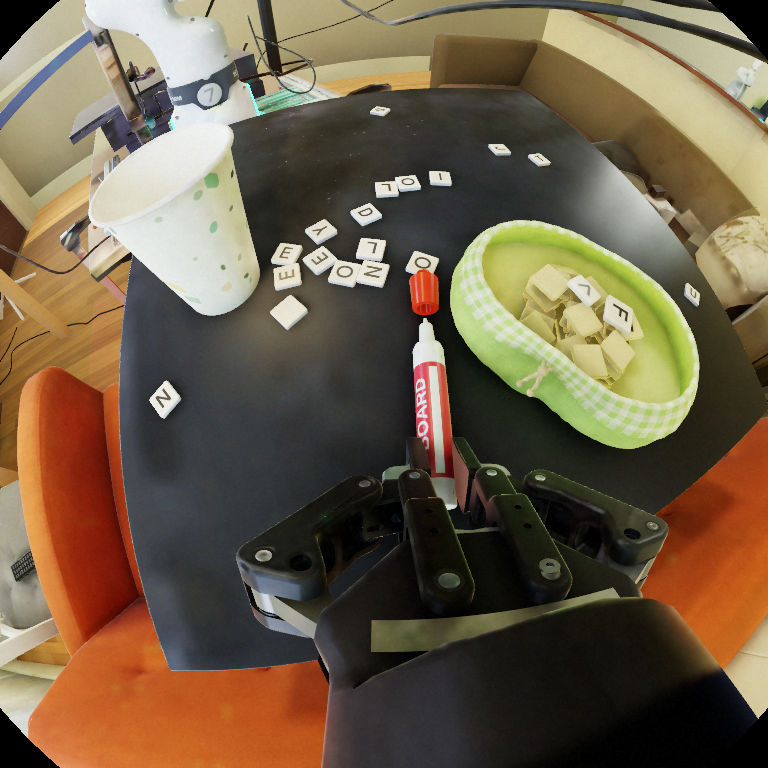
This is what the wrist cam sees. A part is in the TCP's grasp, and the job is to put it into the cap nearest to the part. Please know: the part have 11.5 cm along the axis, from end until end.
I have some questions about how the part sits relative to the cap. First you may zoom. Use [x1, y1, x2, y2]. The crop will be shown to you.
[360, 290, 460, 390]
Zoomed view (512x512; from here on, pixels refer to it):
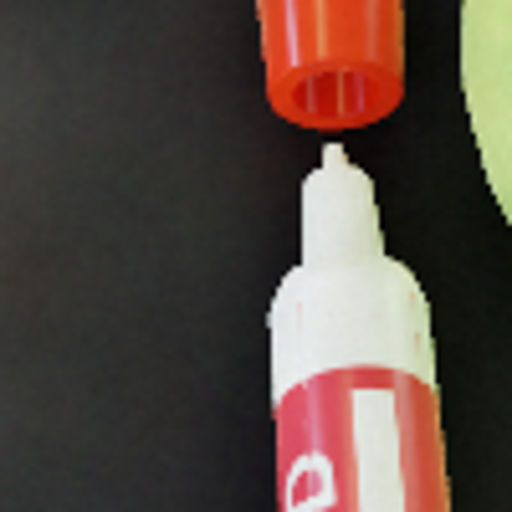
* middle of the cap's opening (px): (336, 95)
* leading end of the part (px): (333, 147)
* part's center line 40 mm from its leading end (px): (358, 425)
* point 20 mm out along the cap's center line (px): (345, 240)
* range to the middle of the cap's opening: 21.6 cm
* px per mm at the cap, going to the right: 8.3
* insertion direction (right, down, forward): [0.00, -0.94, 0.35]
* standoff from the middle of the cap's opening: 5 mm
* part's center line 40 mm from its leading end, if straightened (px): (349, 452)
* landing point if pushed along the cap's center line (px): (331, 115)
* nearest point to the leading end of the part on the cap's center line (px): (338, 127)
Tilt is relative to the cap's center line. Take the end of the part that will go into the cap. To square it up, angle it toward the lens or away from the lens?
Toward the lens
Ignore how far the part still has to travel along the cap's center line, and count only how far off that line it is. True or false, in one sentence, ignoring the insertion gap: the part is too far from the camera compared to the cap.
True, it is too far from the camera.
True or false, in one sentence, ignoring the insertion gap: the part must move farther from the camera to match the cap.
False, it must not move farther from the camera.
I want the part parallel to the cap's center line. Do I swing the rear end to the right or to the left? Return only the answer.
left
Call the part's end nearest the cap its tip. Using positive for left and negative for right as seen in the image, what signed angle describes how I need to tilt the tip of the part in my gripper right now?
-2°
